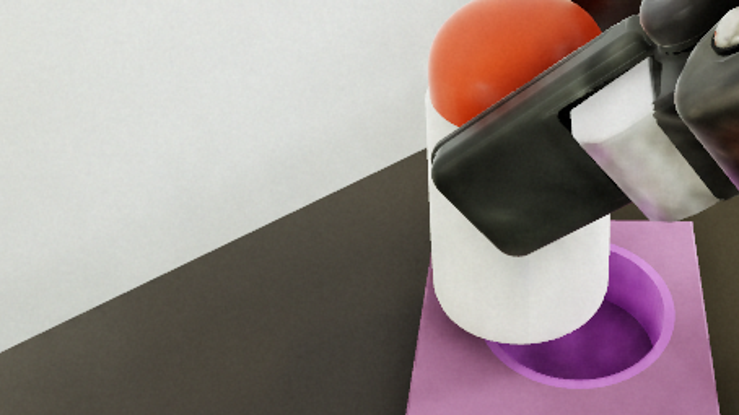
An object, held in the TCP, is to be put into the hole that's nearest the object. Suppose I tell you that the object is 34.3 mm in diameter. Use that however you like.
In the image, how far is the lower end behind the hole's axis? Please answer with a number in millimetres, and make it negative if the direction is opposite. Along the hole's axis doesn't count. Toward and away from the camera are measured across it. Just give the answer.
+2.9
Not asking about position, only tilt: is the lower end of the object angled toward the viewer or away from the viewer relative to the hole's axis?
Toward
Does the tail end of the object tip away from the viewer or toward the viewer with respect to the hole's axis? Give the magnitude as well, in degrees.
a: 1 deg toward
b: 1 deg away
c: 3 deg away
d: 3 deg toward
c
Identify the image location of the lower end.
[519, 283]
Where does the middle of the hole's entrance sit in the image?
[573, 307]
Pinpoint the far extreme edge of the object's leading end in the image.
[522, 227]
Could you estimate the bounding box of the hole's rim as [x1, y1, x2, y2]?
[486, 244, 664, 380]
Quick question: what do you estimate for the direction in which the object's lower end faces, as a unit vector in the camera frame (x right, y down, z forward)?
[0.09, 0.69, 0.72]
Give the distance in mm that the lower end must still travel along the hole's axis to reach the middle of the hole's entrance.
3.5 mm
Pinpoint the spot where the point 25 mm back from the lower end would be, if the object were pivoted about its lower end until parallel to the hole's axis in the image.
[517, 191]
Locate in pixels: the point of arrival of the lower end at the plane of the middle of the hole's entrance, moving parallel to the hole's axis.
[520, 295]
